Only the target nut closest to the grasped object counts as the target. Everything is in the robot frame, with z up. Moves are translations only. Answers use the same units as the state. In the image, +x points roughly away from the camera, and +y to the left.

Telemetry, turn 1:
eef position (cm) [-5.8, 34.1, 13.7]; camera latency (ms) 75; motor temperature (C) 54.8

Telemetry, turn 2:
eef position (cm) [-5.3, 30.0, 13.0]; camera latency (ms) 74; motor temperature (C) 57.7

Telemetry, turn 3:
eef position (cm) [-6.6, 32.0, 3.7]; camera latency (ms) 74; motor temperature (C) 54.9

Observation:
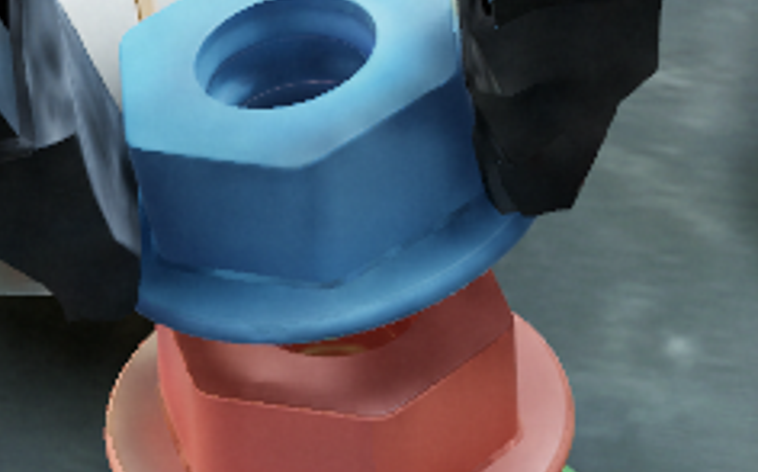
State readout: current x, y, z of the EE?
[-6.6, 32.0, 3.7]
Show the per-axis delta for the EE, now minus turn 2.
[-1.3, 2.0, -9.3]
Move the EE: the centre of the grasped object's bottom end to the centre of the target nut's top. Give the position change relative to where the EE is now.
[-0.2, 0.0, -0.8]
